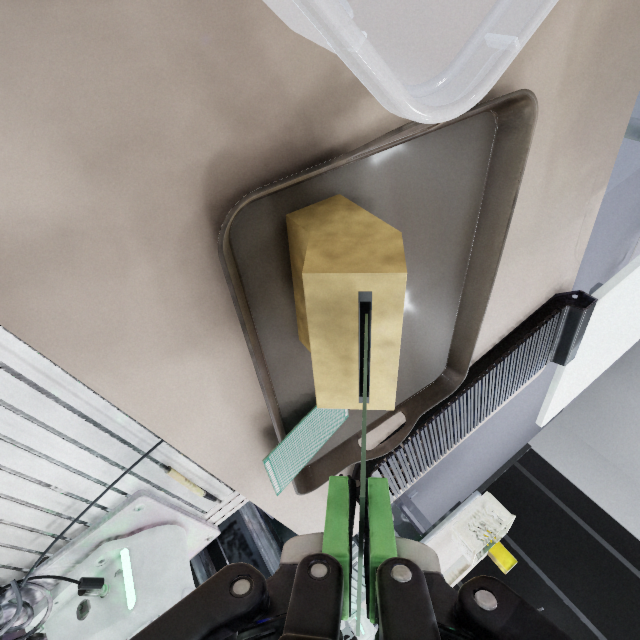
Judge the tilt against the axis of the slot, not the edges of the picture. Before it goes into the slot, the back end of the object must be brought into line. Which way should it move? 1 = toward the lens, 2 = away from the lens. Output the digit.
2
